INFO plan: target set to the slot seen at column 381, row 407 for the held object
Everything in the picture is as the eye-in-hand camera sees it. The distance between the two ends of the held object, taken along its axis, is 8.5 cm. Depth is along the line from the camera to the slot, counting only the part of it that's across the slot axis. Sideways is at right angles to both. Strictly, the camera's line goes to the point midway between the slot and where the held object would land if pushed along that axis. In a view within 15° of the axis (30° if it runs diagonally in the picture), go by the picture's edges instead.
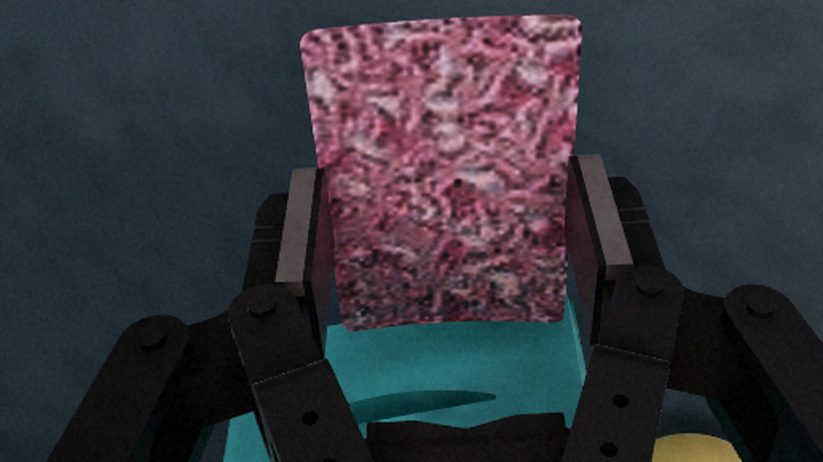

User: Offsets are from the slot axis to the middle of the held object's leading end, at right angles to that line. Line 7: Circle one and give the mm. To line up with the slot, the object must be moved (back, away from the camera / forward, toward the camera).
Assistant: Forward, toward the camera, 2 mm
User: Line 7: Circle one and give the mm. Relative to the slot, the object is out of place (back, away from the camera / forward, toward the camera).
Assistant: Back, away from the camera, 2 mm
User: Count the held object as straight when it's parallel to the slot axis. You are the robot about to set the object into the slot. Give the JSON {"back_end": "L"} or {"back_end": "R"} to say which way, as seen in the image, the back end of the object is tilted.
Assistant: {"back_end": "R"}
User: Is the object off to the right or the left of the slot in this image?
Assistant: The right
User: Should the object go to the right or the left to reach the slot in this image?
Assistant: The left
